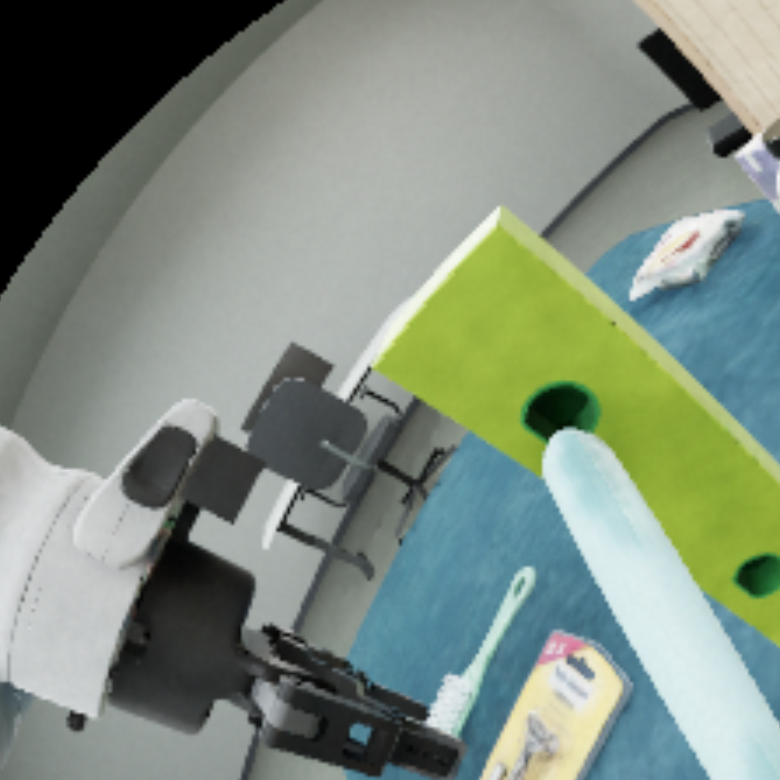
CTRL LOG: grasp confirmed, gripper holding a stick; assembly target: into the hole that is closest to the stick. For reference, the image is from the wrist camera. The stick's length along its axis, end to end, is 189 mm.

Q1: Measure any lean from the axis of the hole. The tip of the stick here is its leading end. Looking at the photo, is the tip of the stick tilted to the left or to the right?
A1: To the left.
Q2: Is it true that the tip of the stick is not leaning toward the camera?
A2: No
